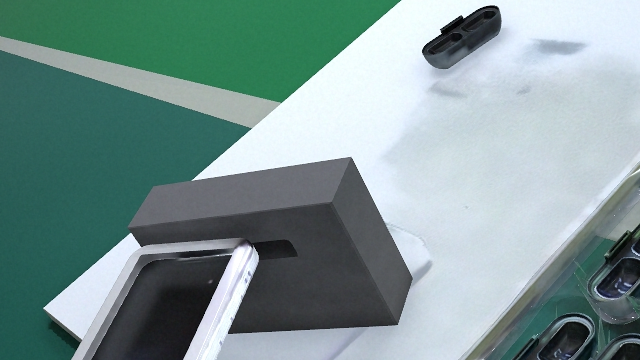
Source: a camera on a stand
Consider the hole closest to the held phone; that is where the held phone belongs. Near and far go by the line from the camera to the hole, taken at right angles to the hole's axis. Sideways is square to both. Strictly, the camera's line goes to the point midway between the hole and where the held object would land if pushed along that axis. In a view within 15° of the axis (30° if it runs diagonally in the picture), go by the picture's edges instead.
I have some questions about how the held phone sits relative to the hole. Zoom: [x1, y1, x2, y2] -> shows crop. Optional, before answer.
[80, 40, 400, 360]
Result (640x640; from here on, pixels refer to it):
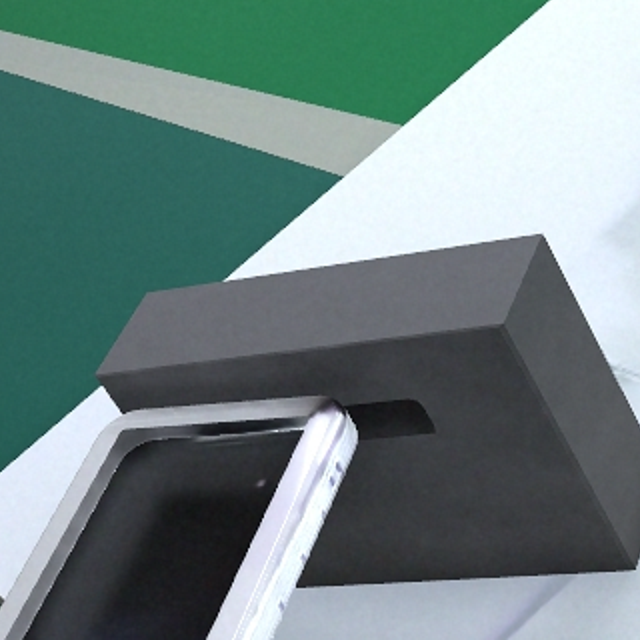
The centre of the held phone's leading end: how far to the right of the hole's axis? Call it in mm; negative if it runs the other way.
-17.5
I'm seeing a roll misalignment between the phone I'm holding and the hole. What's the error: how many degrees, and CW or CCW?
3° CW
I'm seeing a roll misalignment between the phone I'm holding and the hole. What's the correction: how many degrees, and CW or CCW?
3° CCW
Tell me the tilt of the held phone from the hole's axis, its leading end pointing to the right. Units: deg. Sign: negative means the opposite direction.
-2
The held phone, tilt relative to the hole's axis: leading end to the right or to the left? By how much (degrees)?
2 degrees left
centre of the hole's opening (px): (303, 428)
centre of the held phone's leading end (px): (236, 414)
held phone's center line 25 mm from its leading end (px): (202, 483)
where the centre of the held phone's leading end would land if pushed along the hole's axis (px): (240, 407)
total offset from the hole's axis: 18.1 mm
